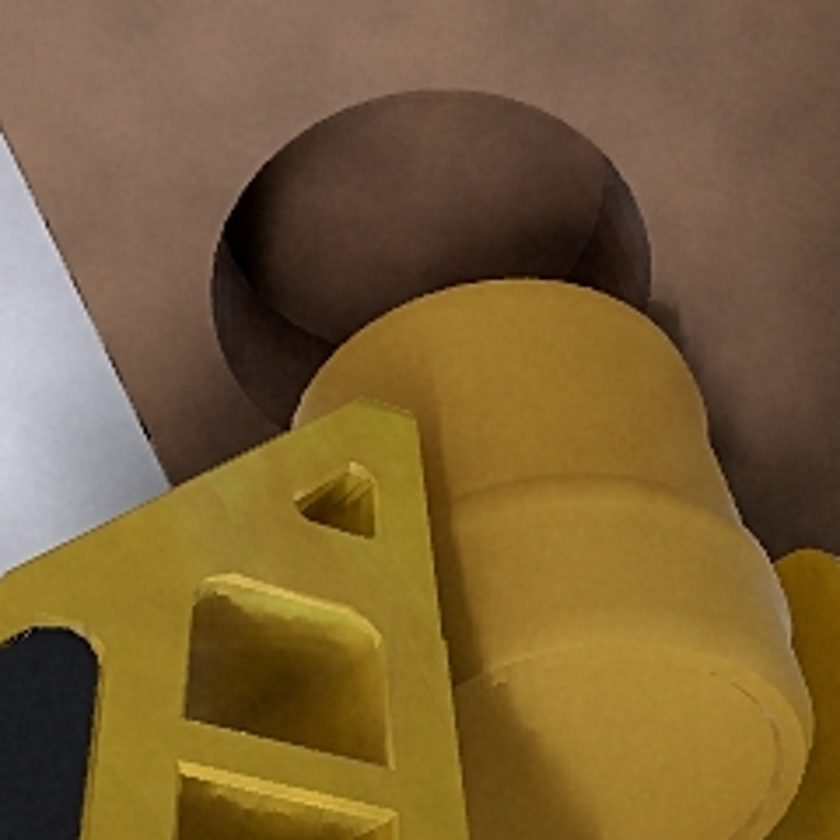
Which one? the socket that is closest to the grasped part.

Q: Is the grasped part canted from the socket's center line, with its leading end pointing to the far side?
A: no
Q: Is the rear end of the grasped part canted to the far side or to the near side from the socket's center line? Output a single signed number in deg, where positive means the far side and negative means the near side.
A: +7
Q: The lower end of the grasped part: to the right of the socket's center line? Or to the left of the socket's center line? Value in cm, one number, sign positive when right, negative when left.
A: +0.23
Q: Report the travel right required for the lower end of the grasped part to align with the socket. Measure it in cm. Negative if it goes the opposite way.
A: -0.23
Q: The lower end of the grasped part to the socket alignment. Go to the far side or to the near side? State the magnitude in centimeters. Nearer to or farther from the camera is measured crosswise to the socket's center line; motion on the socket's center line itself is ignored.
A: 0.92 cm to the near side
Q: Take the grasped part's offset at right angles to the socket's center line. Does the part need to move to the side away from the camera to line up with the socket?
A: No
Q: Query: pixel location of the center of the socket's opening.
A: (432, 295)
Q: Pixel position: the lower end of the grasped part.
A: (493, 445)
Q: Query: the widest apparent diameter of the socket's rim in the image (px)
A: 442
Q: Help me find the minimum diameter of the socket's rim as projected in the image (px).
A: 379
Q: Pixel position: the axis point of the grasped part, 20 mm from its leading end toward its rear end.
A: (539, 632)
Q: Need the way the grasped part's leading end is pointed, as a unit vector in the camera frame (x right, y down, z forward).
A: [-0.11, -0.61, 0.79]
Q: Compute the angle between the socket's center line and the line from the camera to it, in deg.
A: 31
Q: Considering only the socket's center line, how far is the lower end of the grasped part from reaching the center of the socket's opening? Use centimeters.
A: 1.00 cm
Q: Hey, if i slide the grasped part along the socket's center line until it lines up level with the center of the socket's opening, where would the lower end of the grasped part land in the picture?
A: (478, 378)
